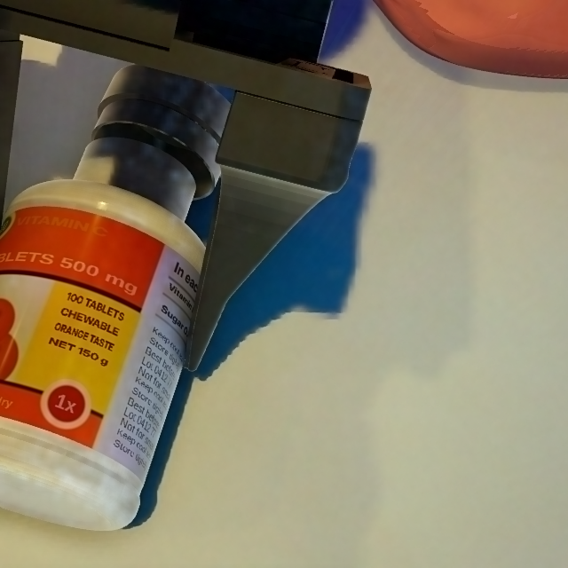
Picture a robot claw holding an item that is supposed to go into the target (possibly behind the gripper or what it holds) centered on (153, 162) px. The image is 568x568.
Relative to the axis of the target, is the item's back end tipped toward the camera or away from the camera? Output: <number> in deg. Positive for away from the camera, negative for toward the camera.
-1
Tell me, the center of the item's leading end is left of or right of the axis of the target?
left
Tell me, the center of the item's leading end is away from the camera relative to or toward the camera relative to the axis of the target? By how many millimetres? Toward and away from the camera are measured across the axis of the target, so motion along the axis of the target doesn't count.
away, 2.6 mm
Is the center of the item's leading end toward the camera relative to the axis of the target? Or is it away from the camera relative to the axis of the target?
away
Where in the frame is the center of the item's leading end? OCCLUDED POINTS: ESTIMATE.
(140, 171)
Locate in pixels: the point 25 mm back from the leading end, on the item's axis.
(110, 249)
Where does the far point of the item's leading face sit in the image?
(129, 195)
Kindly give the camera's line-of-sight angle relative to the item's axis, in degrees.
62°
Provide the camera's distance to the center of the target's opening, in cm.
28.8 cm
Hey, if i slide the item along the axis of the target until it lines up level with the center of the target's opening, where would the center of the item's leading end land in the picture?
(144, 163)
